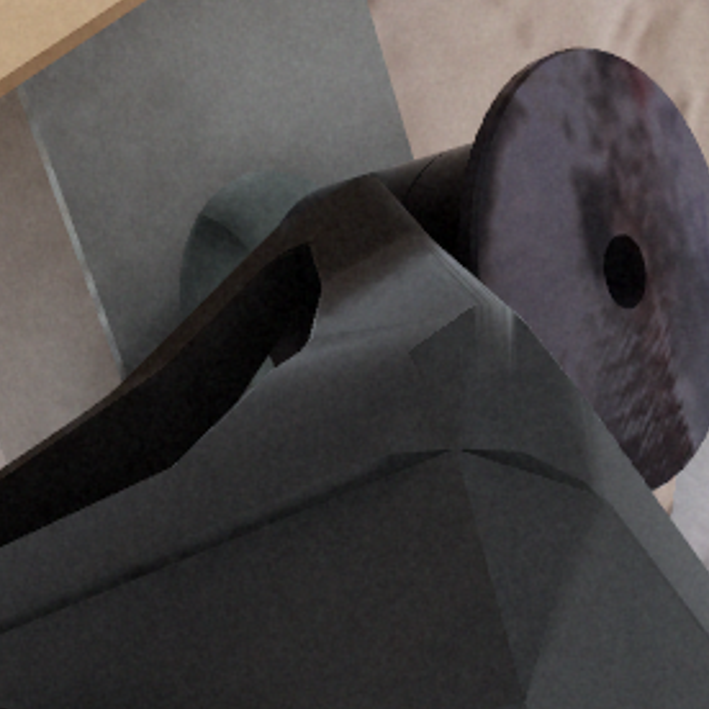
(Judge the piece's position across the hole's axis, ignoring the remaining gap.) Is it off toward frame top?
No
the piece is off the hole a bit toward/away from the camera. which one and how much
away, 6 mm
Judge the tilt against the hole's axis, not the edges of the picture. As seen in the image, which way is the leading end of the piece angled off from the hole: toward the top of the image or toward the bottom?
top
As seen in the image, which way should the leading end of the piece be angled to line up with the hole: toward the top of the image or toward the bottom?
bottom
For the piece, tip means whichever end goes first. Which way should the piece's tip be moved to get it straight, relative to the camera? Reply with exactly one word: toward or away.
toward
